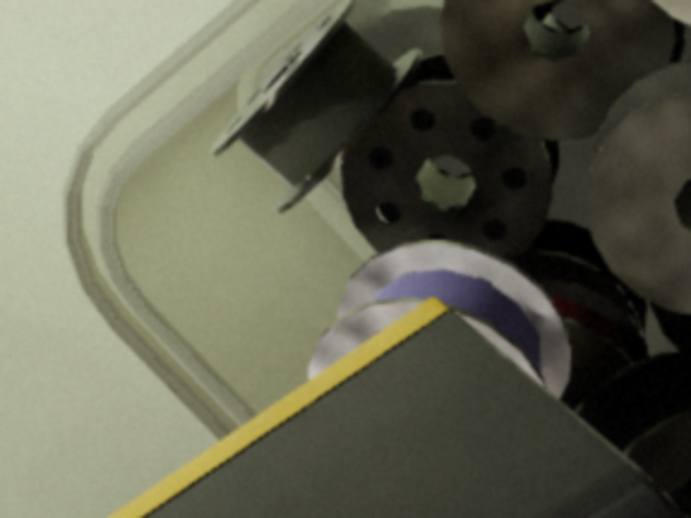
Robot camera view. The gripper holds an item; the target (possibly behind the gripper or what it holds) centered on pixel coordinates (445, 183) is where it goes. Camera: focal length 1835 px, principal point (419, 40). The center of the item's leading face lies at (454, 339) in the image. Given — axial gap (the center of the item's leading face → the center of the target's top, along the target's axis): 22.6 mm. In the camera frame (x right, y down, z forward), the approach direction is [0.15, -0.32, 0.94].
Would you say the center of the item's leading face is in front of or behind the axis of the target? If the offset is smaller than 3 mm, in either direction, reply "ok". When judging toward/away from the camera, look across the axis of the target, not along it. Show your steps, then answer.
Leading end at (454, 339), target at (445, 183)
Gap along the axis ≈ 22.6 mm
Pushed straight on, it lands at (483, 231)
Its miss has a component of 35.3 px away from the viewer
Scale that way ≈ 9.29 px/mm
Offset = 35.3 / 9.29 = 3.8 mm
Final answer: Behind

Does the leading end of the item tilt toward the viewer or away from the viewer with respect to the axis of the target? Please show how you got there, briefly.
If it were straight, the item would be seen about 29° from end-on
It's seen about 41° from end-on
Its back end leans 41 - 29 = 12° away from the viewer, so its leading end points toward the viewer
Final answer: Toward

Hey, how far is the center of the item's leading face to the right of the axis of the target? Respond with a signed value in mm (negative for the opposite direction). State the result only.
+4.9

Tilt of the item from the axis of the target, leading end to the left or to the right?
Right
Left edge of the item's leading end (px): (340, 298)
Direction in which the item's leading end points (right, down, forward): [0.26, -0.48, 0.84]
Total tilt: 13°
